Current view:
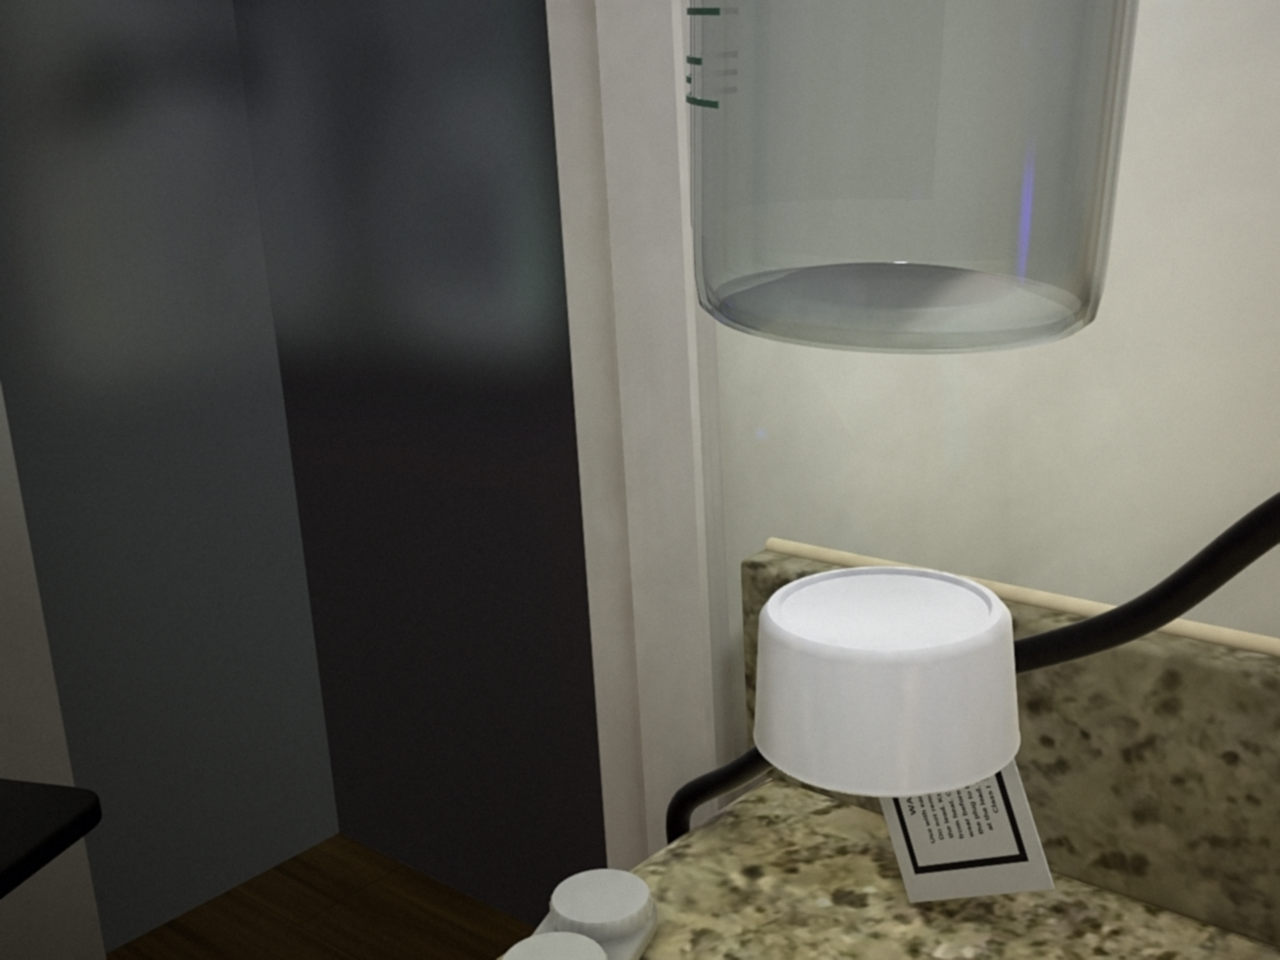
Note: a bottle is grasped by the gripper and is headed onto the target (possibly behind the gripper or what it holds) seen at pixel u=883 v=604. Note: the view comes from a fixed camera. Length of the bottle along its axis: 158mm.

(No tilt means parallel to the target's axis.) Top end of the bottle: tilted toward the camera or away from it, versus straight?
Toward

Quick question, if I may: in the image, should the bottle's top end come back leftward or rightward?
It should come back 4° leftward.

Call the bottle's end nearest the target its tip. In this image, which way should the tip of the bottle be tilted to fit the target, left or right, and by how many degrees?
Right, 4 degrees

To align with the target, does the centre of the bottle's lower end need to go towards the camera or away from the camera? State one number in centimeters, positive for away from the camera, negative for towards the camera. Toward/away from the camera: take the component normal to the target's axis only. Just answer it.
-1.59

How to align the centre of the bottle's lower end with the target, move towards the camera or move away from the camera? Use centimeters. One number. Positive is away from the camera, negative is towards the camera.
-1.59

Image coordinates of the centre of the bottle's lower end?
[893, 312]

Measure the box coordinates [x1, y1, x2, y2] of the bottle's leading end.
[700, 276, 1094, 357]

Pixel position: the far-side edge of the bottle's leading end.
[892, 277]

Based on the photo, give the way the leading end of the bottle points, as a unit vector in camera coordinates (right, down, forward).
[0.00, 0.95, 0.32]

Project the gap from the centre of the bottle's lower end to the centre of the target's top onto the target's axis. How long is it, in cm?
3.75 cm

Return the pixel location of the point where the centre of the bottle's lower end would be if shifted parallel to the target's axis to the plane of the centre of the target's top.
[895, 565]

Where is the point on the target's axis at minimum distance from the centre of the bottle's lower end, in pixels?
[880, 332]
